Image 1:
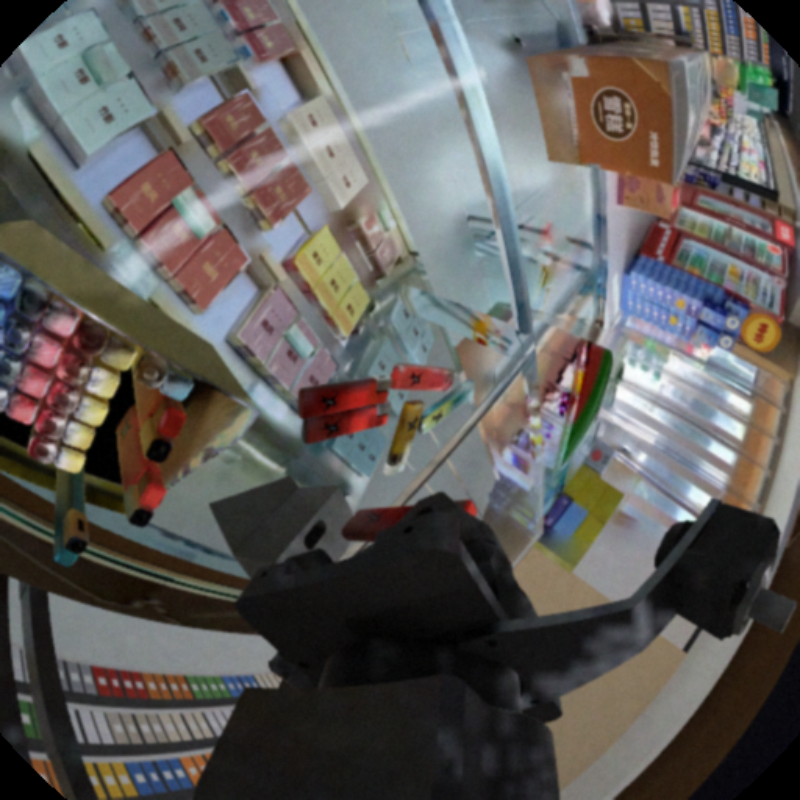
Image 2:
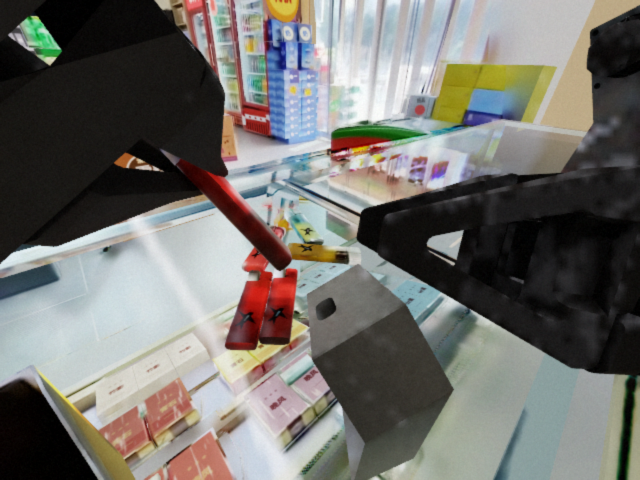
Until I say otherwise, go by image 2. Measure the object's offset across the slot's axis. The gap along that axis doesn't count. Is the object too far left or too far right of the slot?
left

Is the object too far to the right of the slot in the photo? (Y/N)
N

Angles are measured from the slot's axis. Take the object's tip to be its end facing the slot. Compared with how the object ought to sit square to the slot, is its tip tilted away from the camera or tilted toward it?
Away from the camera

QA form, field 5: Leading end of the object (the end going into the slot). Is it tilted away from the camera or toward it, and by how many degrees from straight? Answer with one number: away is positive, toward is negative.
9°

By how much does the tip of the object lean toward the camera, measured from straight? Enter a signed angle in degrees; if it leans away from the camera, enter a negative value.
-9°

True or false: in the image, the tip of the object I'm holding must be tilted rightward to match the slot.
False

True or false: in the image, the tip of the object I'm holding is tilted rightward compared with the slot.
True

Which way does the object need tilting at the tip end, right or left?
Left

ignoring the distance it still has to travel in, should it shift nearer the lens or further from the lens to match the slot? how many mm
nearer the lens, 5.4 mm
